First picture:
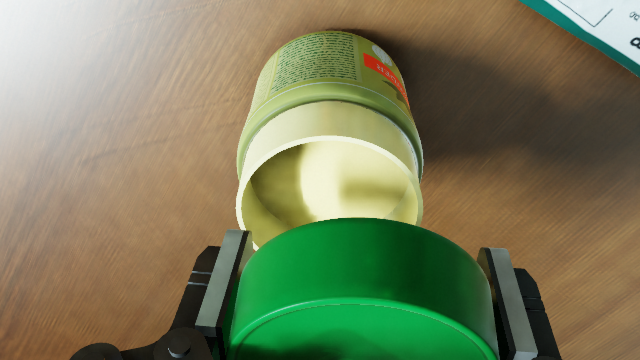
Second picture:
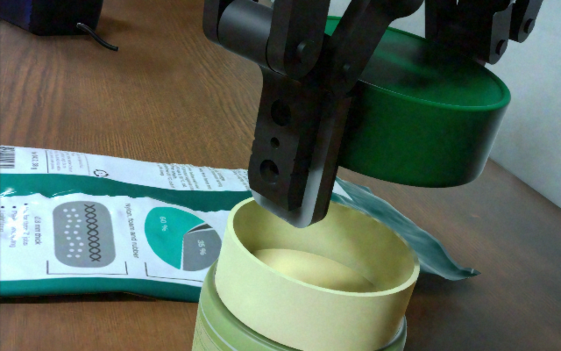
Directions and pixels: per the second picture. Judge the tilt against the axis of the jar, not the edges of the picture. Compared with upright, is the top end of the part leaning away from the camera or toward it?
toward
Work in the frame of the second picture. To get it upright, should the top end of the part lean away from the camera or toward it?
away
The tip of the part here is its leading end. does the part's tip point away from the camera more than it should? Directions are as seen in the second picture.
yes
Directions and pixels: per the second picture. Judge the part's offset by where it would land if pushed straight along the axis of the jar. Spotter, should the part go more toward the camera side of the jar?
Yes
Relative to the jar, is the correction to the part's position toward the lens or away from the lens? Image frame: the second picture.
Toward the lens
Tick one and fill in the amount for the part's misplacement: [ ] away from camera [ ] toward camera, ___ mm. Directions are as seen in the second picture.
Away from camera, 8.0 mm
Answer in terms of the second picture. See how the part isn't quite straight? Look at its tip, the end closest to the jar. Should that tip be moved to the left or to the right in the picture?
Right
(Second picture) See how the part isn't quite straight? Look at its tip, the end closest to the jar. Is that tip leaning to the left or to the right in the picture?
Left
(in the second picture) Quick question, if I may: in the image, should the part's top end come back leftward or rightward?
It should come back 3° leftward.
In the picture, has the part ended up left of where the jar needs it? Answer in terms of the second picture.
No
